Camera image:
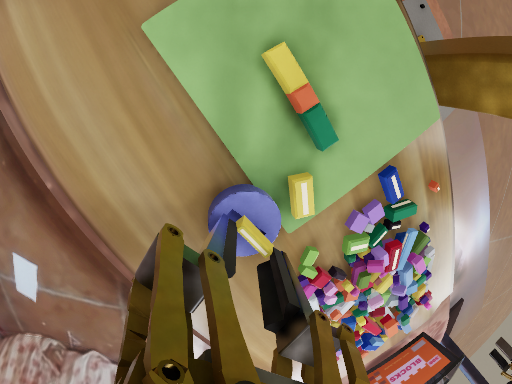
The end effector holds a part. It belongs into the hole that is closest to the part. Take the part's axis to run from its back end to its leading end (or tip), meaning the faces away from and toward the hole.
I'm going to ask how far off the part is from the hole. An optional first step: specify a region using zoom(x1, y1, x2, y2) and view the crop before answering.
zoom(190, 180, 290, 280)
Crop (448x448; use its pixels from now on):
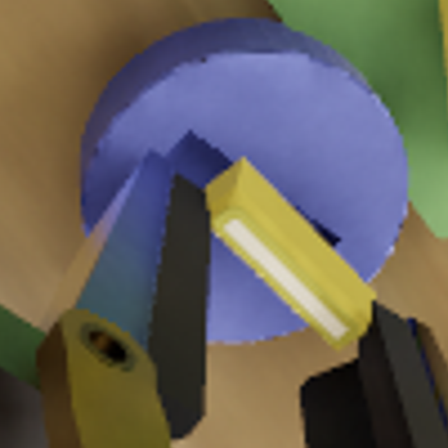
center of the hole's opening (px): [249, 206]
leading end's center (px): [292, 241]
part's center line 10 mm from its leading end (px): [288, 274]
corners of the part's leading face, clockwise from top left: [206, 185], [243, 157], [376, 293], [339, 318]
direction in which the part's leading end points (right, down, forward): [0.06, -0.35, 0.93]
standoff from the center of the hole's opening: 6 mm
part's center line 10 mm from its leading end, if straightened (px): [306, 273]
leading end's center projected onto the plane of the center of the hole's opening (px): [285, 224]

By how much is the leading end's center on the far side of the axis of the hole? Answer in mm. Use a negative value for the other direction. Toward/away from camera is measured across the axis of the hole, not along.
+5

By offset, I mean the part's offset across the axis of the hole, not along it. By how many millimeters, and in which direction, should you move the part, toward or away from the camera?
5 mm toward the camera

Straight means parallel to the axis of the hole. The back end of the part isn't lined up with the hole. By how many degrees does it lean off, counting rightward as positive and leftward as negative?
-15°

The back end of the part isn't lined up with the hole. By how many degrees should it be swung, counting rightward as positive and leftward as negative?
+15°

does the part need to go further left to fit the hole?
yes

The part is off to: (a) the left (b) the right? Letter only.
b

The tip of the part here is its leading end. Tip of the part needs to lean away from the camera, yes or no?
No

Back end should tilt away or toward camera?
away

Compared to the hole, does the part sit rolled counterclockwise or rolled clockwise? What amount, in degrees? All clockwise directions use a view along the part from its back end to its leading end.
clockwise, 6°

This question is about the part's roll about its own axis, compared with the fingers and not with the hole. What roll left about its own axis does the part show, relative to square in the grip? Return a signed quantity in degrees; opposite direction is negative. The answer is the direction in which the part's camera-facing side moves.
-13
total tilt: 15°
